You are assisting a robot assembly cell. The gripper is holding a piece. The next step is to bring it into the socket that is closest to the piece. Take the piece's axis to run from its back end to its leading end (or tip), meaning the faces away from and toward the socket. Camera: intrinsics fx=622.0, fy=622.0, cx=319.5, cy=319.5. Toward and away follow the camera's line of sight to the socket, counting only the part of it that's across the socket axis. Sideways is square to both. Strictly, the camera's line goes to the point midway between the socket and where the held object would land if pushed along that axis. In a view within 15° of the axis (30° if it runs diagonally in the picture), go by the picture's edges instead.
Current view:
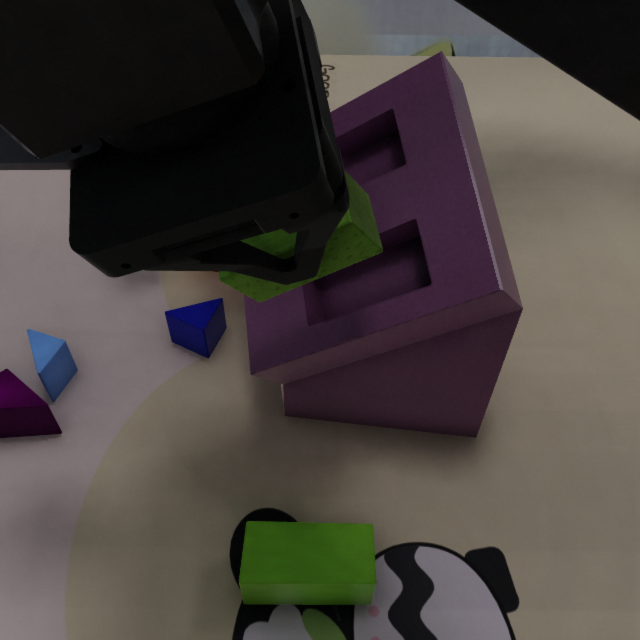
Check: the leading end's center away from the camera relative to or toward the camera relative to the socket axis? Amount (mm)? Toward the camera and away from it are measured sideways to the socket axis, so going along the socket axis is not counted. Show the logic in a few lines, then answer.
Leading end at [313, 251], socket at [360, 275]
Gap along the axis ≈ 40.7 mm
Pushed straight in, it lands at [361, 280]
Its miss has a component of 3.2 px toward the camera
Scale that way ≈ 1.72 px/mm
Offset = 3.2 / 1.72 = 1.9 mm
Answer: toward, 1.9 mm

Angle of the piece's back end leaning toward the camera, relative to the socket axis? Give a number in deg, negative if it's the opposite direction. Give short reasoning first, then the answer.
If it were straight, the piece would be seen about 40° from end-on
It's seen about 40° from end-on
Its back end leans 40 - 40 = 0°
Answer: 0

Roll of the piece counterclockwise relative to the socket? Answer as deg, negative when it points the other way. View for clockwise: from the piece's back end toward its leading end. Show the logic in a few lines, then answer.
Across its leading end, its midline runs from [255, 277] to [377, 222]
Matched to the socket, that would run from [254, 274] to [378, 226]
So it's rolled about 3° counterclockwise
Answer: 3

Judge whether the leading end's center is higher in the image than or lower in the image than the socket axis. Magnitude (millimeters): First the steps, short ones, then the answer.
Leading end at [313, 251], socket at [360, 275]
Gap along the axis ≈ 40.7 mm
Pushed straight in, it lands at [361, 280]
Its miss has a component of 4.6 px down in the image
Scale that way ≈ 2.12 px/mm
Offset = 4.6 / 2.12 = 2.2 mm
Answer: lower, 2.2 mm

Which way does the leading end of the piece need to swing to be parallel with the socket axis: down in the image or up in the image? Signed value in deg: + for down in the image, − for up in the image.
-4

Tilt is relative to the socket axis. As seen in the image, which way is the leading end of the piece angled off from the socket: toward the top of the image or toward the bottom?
bottom

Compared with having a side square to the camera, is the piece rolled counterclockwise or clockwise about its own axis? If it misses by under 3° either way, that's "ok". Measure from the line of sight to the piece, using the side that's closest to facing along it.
clockwise
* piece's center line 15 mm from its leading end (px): [294, 237]
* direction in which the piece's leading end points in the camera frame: [0.50, 0.30, 0.81]
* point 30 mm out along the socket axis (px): [326, 253]
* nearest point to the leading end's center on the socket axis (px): [313, 245]
